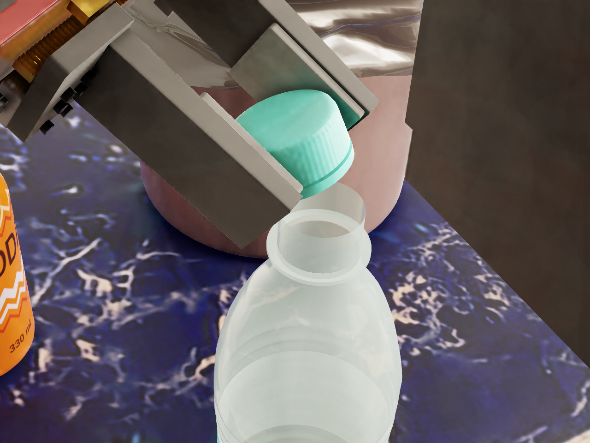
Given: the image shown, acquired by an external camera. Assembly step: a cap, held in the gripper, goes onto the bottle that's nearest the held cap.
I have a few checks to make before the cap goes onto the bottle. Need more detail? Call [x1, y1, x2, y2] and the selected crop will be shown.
[160, 100, 420, 360]
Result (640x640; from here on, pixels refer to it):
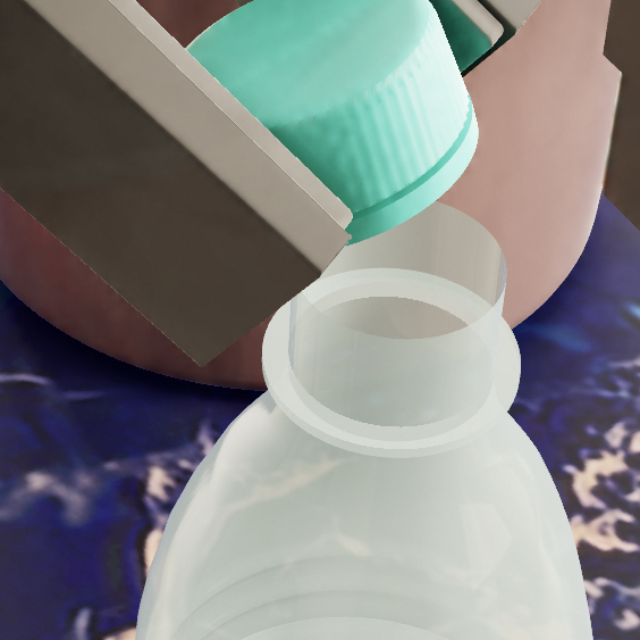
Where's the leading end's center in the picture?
x=340, y=166
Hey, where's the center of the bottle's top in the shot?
x=391, y=352
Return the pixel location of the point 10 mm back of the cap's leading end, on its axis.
x=313, y=95
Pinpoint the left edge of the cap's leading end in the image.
x=205, y=199
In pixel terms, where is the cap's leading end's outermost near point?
x=326, y=251
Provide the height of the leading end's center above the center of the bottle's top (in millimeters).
28.0
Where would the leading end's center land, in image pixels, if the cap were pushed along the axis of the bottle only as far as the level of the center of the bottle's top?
x=329, y=341
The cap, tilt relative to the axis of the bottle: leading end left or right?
Right
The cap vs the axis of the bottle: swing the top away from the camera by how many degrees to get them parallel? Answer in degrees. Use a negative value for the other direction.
-6
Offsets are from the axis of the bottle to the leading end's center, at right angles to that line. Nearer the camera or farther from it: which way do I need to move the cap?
Nearer the camera.
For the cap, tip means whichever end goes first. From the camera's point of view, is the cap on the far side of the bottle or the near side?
The far side
